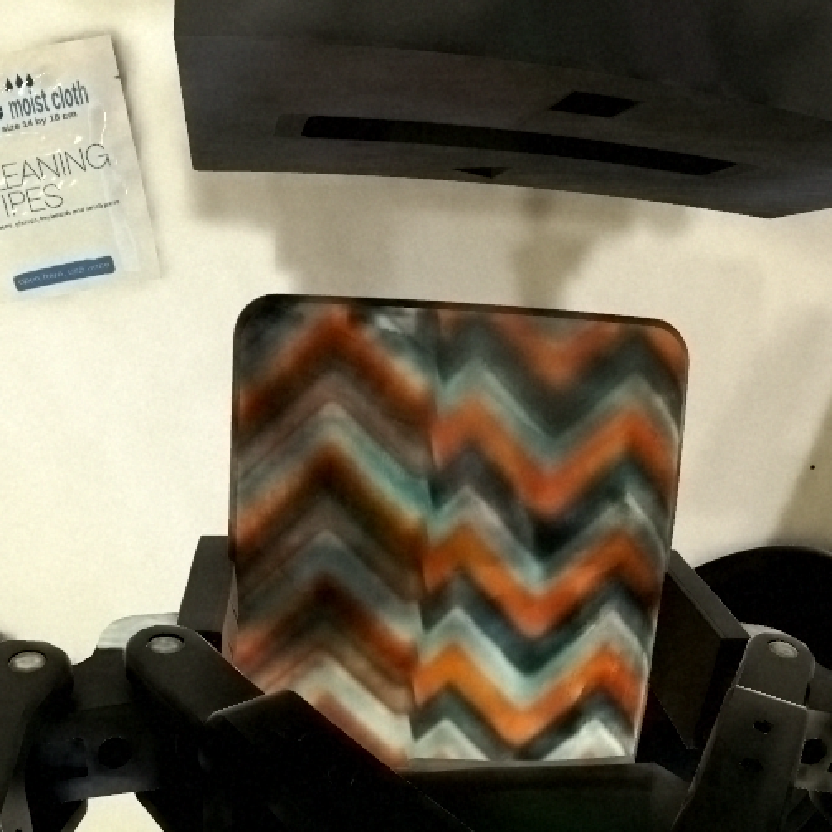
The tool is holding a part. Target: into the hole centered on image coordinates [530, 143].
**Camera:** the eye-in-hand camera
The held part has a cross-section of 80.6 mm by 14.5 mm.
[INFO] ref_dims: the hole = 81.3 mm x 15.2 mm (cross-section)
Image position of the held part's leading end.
(468, 304)
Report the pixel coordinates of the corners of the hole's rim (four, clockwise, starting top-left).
(308, 115), (741, 163), (700, 176), (299, 137)
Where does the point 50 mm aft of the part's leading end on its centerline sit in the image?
(450, 582)
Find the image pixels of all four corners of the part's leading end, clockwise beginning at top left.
(250, 292), (681, 320), (649, 320), (254, 295)
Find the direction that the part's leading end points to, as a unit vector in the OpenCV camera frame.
[0.03, -0.98, -0.19]
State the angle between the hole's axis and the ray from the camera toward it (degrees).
76.4°
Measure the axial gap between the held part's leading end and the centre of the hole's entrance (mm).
29.9 mm
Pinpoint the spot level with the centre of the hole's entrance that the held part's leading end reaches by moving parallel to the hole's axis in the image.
(468, 136)
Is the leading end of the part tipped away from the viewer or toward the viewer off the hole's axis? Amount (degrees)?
toward, 0.5°
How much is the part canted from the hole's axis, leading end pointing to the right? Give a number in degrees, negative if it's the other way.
1.3
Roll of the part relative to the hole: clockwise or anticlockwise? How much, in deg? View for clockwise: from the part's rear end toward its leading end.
anticlockwise, 4.7°
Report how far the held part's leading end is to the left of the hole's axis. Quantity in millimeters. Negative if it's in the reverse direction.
10.9
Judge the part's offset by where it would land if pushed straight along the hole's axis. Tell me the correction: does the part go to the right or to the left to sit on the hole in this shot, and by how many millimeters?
To the right, 10.9 millimeters
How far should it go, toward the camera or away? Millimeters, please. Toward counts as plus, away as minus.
-3.9 mm
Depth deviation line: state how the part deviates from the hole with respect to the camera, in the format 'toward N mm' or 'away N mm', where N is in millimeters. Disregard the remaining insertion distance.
toward 3.9 mm
